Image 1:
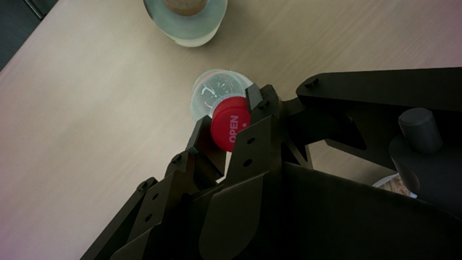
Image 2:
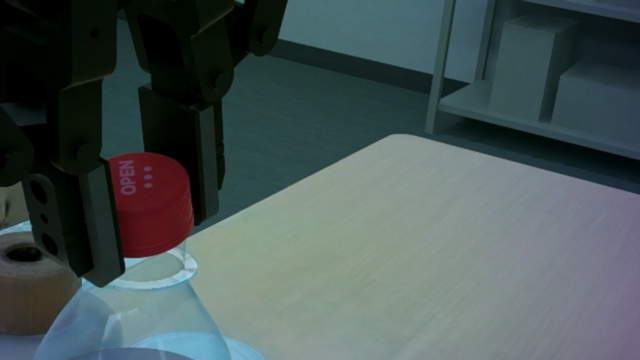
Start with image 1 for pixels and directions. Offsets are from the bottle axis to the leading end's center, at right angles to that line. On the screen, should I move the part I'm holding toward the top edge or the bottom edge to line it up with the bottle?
bottom

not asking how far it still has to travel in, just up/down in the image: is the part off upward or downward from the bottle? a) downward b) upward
b

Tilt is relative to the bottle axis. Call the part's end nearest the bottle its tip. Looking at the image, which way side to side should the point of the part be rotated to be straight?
Left

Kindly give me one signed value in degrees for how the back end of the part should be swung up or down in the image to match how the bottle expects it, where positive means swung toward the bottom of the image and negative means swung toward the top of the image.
-12.5°

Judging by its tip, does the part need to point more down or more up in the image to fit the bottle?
down

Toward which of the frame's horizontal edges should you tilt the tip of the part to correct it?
Toward the bottom edge
